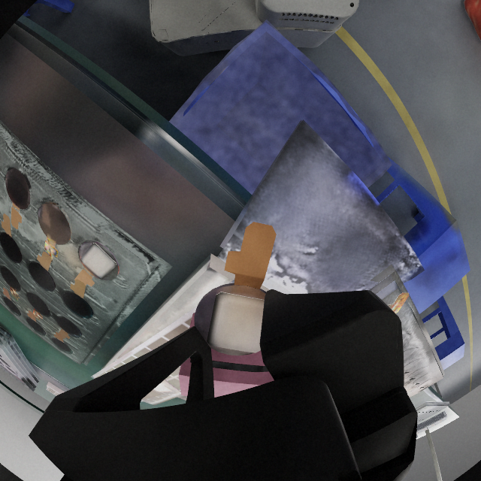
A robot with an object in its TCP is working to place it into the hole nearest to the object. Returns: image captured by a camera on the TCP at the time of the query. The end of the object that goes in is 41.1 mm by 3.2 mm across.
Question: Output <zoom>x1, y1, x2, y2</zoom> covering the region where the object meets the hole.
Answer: <zoom>100, 140, 340, 380</zoom>
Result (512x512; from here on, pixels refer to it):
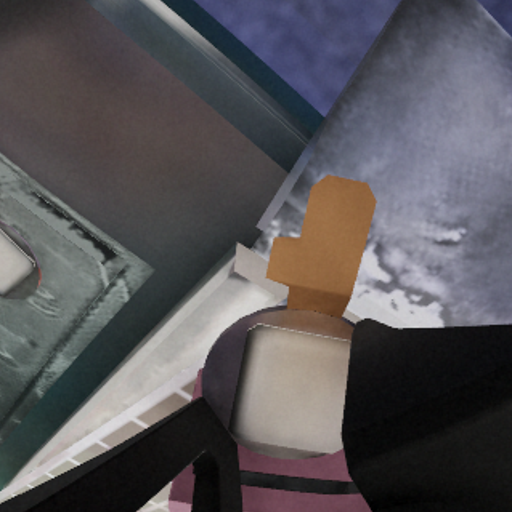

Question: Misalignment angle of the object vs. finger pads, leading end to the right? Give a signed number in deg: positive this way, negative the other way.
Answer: -36

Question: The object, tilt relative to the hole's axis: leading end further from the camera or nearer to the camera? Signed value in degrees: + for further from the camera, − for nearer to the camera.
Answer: -15

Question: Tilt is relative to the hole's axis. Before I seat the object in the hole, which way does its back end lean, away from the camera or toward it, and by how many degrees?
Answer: Away from the camera, by 15 degrees.

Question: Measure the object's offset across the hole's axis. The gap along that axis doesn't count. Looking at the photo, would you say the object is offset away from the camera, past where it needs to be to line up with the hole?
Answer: No

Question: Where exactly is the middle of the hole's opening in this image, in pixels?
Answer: x=277, y=482

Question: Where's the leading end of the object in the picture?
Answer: x=279, y=455

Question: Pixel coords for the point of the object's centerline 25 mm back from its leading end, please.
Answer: x=296, y=376

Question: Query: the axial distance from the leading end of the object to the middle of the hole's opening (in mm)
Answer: 27 mm

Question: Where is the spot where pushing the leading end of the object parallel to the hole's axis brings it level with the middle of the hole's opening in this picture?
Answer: x=267, y=500

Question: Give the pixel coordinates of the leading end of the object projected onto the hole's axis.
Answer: x=290, y=435

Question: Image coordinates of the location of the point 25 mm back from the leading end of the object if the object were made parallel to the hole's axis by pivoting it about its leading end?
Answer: x=294, y=396
